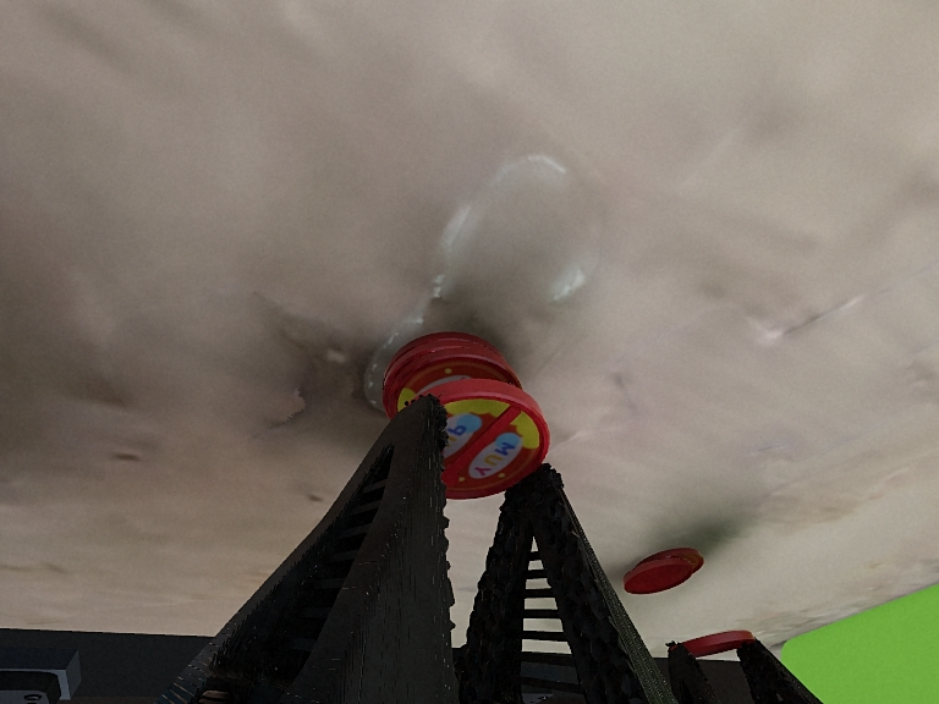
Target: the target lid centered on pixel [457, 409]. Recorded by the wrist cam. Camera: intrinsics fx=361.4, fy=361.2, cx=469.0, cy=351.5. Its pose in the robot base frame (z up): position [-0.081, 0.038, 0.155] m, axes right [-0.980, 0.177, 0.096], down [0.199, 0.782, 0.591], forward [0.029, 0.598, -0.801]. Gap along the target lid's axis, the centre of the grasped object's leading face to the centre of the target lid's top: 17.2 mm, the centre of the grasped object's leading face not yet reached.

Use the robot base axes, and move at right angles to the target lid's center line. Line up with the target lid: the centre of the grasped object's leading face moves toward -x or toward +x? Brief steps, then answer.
Move to the right ≈ -3.0 mm, along [-0.99, 0.11, 0.00]
Move further from the camera ≈ 3.9 mm, along [0.11, 0.99, 0.00]
x: -3.0 × -0.99 + 3.9 × 0.11 = 3.4 mm
Answer: +x

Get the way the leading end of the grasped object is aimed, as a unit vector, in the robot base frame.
[0.00, 0.02, -1.00]

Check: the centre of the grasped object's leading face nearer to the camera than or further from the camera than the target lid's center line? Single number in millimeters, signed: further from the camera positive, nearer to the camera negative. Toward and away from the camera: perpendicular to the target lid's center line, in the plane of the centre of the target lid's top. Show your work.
Leading end at (469, 438), target lid at (457, 409)
Gap along the axis ≈ 17.2 mm
Pushed straight on, it lands at (464, 400)
Its miss has a component of 7.7 px nearer to the camera
Scale that way ≈ 1.96 px/mm
Offset = 7.7 / 1.96 = 3.9 mm
Answer: -3.9

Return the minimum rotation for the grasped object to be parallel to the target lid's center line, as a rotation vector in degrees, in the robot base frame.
[-1, 0, 0]

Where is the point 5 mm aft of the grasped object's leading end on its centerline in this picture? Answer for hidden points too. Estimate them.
(470, 450)

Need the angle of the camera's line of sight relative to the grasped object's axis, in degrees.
49°

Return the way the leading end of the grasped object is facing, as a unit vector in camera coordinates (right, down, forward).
[-0.10, -0.58, 0.81]

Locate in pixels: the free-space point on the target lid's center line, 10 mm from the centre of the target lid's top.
(459, 430)

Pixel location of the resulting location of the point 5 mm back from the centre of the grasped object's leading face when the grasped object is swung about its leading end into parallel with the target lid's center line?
(470, 450)

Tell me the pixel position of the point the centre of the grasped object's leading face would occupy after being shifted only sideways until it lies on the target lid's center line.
(461, 446)

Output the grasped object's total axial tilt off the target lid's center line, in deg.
1°
